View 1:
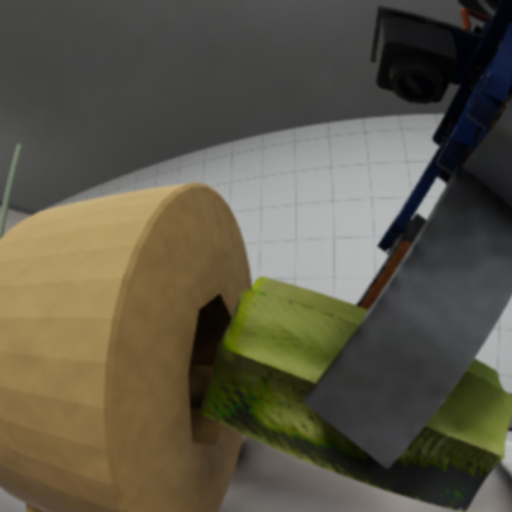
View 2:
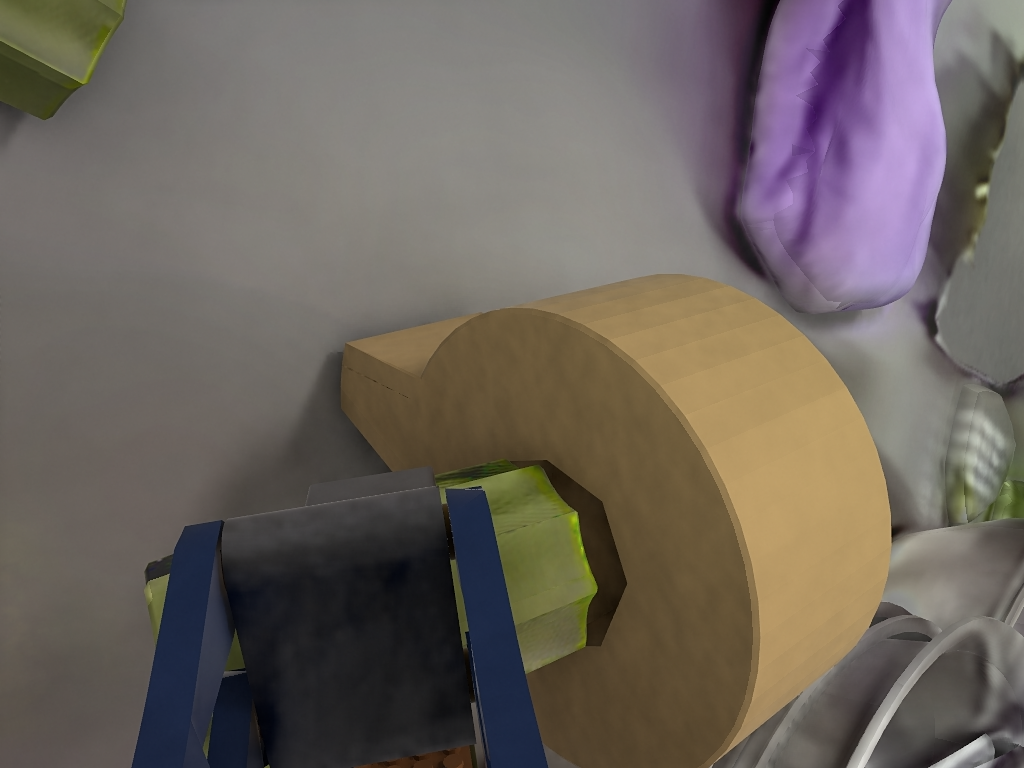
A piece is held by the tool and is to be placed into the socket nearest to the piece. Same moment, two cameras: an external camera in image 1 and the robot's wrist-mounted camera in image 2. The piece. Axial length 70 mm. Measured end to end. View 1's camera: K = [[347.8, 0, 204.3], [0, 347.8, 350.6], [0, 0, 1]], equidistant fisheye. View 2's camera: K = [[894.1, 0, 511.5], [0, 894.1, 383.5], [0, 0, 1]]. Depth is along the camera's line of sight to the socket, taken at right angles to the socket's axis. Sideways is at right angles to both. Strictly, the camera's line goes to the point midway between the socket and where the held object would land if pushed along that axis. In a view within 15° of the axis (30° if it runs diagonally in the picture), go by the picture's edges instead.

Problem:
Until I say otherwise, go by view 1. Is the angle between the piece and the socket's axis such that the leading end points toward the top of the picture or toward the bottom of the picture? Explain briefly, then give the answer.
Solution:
Leading end at x=232, y=348
50 mm back along its center line: x=413, y=418
If it were straight, that would be at x=431, y=362
The difference has a component of 57.8 px toward the bottom of the picture
At about 4.11 px/mm, that's 57.8 / 4.11 = 14.1 mm
Its rear end leans asin(14.1 / 50) = 16° that way, so its leading end points toward the top of the picture
So: Up
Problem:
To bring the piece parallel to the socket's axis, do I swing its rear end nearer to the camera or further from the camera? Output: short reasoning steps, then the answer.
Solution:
If it were straight, the piece would be seen about 75° from end-on
It's seen about 80° from end-on
Its rear end leans 80 - 75 = 5° further from the camera, so its leading end points nearer to the camera
So: Nearer
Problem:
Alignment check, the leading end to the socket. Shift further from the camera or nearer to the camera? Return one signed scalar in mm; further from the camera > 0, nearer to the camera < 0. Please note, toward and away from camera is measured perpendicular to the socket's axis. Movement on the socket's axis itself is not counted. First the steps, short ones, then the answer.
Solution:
View 1: leading end at x=232, y=348, socket at x=216, y=373
View 2: leading end at x=549, y=546, socket at x=546, y=550
Let g be the gap along the axis, d the offset away from view 1's camera, and s the offset downward in view 1
s ≈ -6.7 mm
In view 1 it looks 3.5 mm out along the axis: 0.95 g + 0.3 d + 0.01 s = 3.5
In view 2 it looks -0.3 mm across the axis (down is positive): 0.78 d - 0.63 s = -0.3
Solving: g = 5.6 mm, d = -5.8 mm
So: 5.8
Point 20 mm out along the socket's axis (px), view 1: x=289, y=379
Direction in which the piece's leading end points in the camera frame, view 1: [-0.90, -0.35, 0.25]
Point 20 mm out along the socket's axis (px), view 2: x=470, y=586
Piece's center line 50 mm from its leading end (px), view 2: x=291, y=634
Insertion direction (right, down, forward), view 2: [0.75, -0.22, 0.63]
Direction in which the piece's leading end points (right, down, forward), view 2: [0.90, -0.23, 0.37]
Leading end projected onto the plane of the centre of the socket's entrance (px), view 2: x=570, y=537
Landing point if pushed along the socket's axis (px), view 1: x=211, y=347
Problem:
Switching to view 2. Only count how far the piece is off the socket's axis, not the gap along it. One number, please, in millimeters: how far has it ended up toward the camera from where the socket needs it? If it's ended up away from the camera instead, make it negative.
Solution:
+8.8 mm
